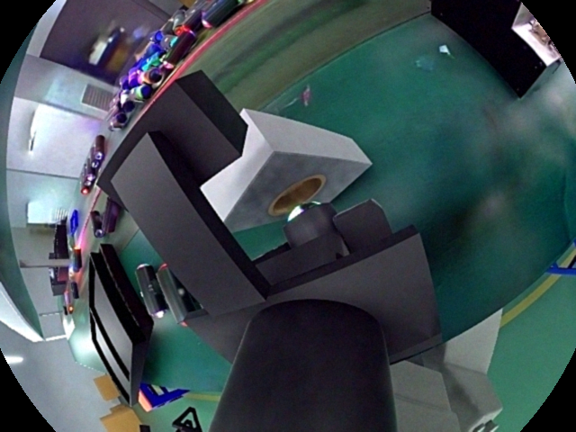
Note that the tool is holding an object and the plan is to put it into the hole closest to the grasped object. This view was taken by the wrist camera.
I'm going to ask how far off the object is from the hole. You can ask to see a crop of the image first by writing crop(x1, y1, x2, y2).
crop(250, 150, 350, 250)
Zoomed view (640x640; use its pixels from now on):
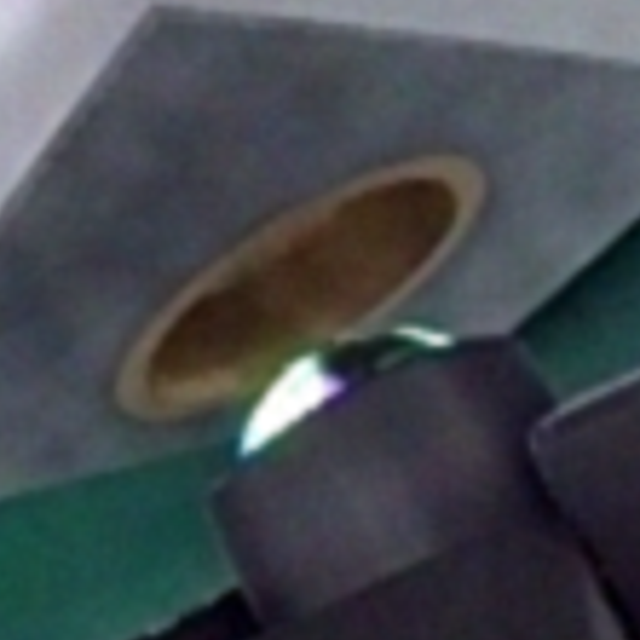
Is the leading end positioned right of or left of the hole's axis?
Left
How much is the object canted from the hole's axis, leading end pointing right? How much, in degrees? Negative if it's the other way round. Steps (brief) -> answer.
Leading end at (325,358)
20 mm back along its center line: (401,497)
If it were straight, that would be at (411,492)
The difference has a component of 11.3 px left
At about 8.32 px/mm, that's 11.3 / 8.32 = 1.4 mm
Its tail end leans asin(1.4 / 20) = 4° that way, so its leading end points right
So: 4
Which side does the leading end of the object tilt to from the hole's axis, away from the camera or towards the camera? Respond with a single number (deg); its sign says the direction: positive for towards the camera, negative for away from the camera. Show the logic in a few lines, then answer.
If it were straight, the object would be seen about 74° from end-on
It's seen about 73° from end-on
Its tail end leans 74 - 73 = 1° towards the camera, so its leading end points away from the camera
So: -1
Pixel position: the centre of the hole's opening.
(305,296)
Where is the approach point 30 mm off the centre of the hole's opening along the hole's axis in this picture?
(437,499)
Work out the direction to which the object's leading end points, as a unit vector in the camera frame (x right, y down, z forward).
[-0.44, -0.85, 0.28]
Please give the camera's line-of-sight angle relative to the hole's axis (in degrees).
72
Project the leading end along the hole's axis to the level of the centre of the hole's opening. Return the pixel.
(294,311)
